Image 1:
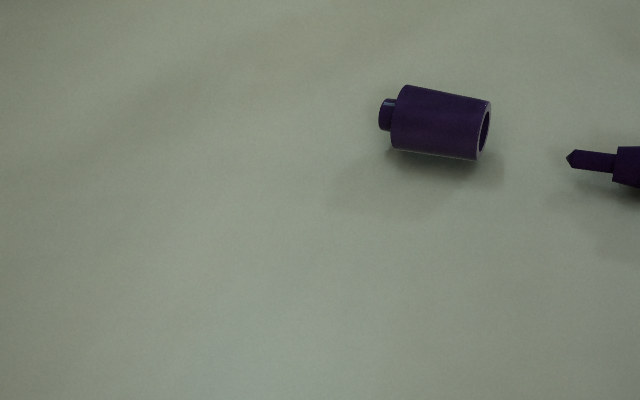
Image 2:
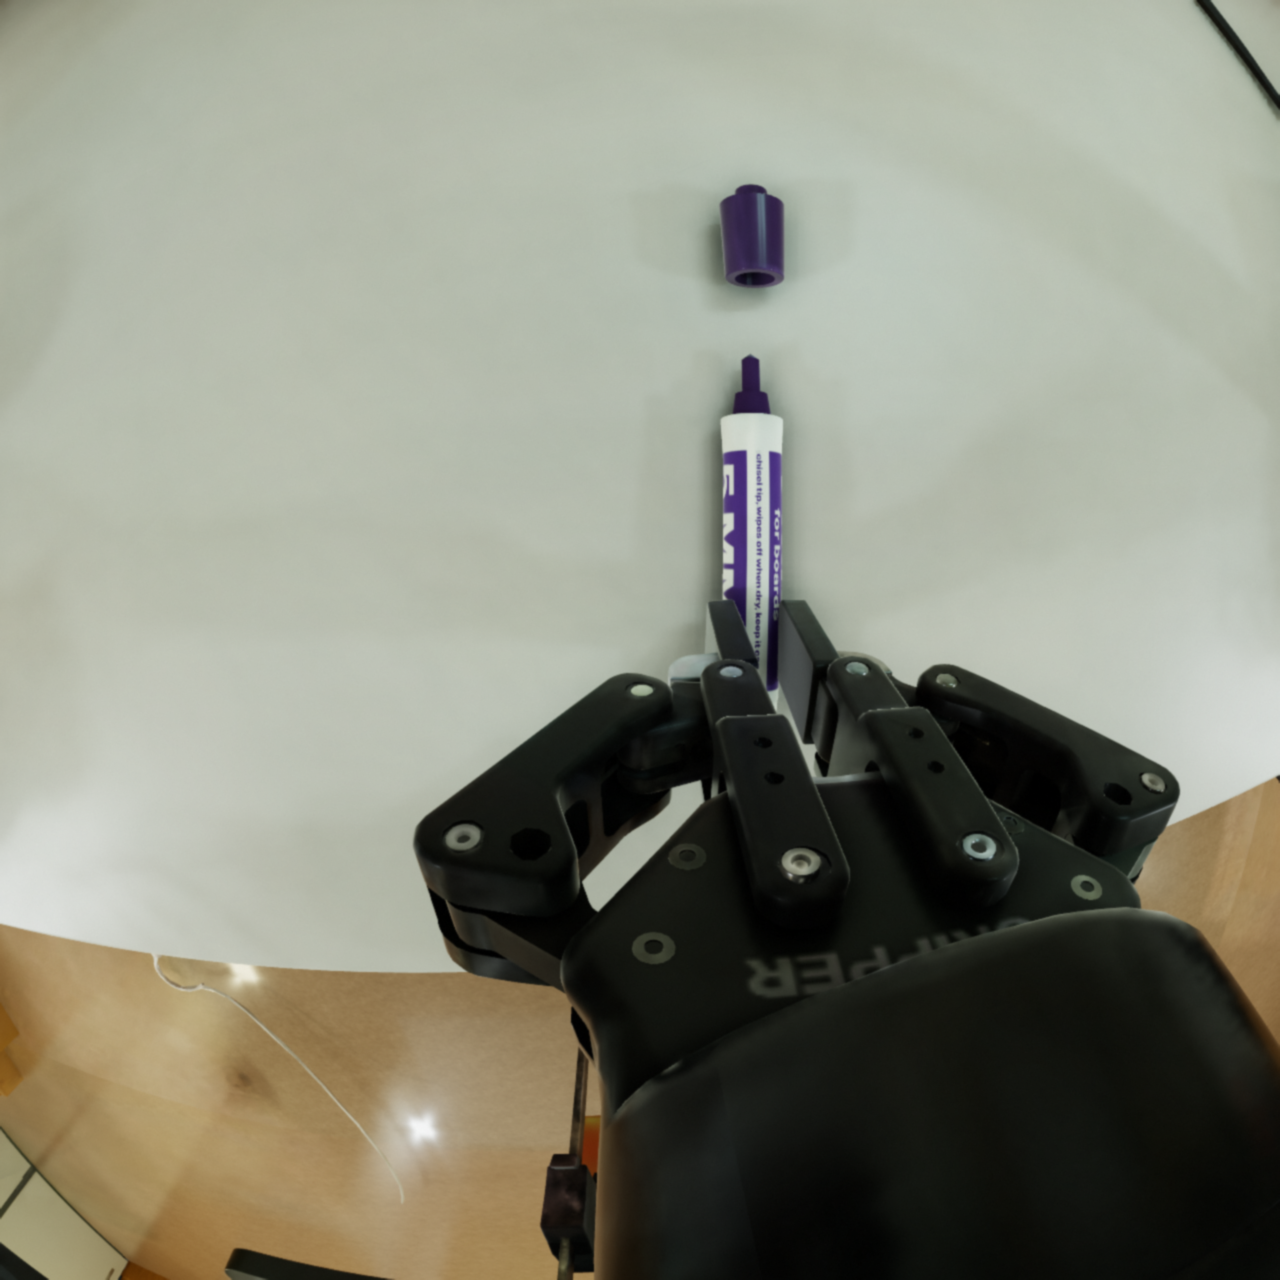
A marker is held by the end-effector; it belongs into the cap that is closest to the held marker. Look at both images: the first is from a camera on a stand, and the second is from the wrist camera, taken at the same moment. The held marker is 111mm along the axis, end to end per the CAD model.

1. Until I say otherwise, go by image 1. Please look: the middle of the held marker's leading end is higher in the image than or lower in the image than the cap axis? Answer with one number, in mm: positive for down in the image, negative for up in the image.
3.0

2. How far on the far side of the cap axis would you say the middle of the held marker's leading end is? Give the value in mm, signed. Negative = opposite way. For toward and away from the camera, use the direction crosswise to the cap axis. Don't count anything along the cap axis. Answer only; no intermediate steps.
0.2

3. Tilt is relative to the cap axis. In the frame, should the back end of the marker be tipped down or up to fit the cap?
down

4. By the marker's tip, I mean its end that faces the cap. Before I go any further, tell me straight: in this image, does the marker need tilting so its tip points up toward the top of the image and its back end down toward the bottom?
Yes

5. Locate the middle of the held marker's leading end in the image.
(565, 157)

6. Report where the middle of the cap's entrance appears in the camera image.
(484, 131)

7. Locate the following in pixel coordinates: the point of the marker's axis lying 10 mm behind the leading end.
(606, 162)

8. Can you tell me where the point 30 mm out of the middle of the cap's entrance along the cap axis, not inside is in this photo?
(600, 152)

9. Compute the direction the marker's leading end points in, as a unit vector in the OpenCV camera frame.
[-0.90, -0.16, 0.40]

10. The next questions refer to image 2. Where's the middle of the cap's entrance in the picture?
(754, 279)

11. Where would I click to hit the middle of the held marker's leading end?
(750, 353)

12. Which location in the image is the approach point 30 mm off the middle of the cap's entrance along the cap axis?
(757, 380)

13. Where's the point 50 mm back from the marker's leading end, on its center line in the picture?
(752, 530)

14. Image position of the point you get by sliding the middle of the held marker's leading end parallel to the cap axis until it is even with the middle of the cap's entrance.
(748, 281)

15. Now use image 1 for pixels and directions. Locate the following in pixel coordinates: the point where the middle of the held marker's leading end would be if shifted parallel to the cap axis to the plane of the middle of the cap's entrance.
(482, 142)
